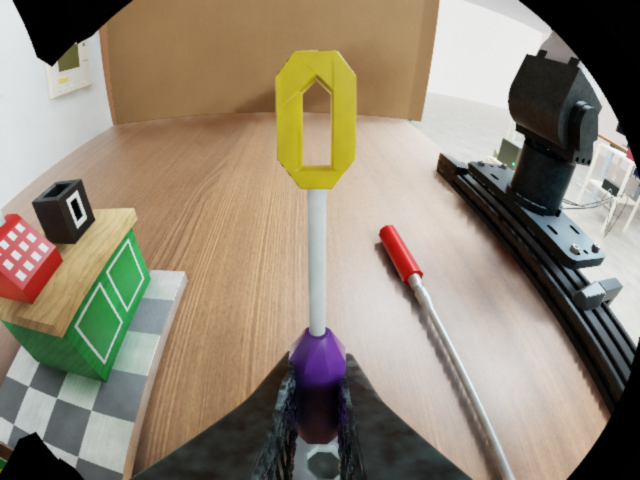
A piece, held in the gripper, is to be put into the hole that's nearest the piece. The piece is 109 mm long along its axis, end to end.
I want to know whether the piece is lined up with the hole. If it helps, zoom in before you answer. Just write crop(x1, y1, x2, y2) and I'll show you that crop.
crop(190, 280, 390, 480)
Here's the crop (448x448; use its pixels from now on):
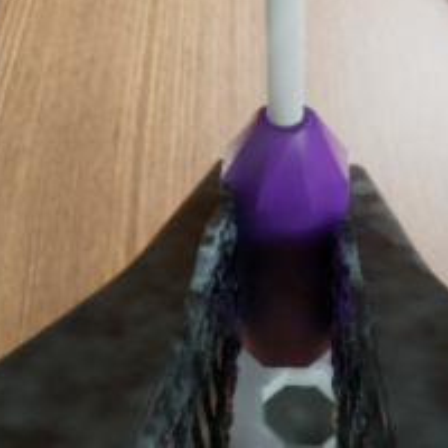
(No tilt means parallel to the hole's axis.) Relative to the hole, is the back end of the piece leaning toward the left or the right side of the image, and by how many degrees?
Toward the left side, 2.9 degrees
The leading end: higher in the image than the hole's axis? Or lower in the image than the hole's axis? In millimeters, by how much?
higher, 6.3 mm
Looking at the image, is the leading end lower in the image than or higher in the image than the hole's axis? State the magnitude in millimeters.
higher, 6.3 mm
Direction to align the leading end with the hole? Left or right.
right
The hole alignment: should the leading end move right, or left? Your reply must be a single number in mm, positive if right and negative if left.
+4.9
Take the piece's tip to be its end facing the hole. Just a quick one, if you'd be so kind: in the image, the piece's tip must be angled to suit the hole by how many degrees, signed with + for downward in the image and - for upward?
-15.4°
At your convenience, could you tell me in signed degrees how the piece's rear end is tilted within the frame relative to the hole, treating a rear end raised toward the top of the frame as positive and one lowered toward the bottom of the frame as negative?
+15.4°
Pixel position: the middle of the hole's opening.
x=304, y=407
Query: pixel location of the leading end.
x=287, y=334
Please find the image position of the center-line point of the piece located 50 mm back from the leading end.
x=284, y=86
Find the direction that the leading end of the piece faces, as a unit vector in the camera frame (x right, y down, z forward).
[0.00, 0.93, 0.36]
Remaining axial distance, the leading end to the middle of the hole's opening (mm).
Hard to tell from nearly end-on: probably 25 to 40 mm. A side view would help.
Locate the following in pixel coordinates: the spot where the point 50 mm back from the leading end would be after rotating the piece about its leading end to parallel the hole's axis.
x=311, y=183
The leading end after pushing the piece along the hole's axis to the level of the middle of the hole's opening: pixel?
x=279, y=377
